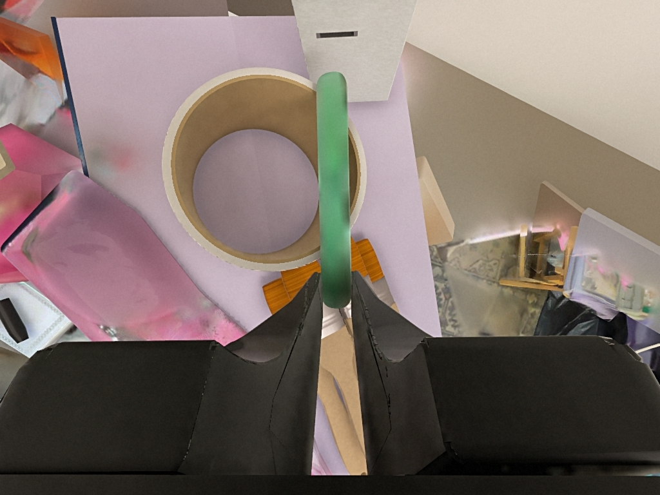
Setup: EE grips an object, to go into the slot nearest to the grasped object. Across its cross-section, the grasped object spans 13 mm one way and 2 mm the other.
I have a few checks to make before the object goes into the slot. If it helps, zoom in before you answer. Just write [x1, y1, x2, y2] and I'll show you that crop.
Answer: [240, 0, 440, 200]
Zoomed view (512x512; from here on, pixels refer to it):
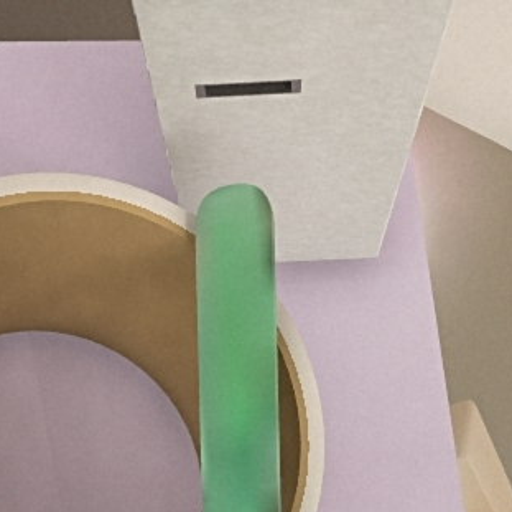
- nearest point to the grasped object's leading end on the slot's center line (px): (250, 187)
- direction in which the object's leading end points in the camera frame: [-0.02, -1.00, -0.03]

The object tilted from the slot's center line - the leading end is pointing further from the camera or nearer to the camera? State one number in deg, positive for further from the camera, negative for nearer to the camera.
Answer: 0
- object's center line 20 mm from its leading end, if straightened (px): (236, 310)
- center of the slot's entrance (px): (248, 89)

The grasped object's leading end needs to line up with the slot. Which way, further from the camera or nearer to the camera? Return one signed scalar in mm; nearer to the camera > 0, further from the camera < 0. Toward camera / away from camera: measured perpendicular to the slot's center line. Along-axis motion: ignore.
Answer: -0.4

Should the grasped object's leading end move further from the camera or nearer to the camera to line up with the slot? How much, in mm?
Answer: 0.4 mm further
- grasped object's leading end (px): (233, 187)
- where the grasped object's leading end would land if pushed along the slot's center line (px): (231, 88)
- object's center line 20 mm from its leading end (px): (236, 309)

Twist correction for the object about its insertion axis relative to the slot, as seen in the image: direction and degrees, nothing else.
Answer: clockwise 14°
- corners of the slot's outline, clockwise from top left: (204, 85), (292, 81), (291, 92), (205, 96)
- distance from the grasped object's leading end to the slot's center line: 2.9 mm
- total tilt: 0°
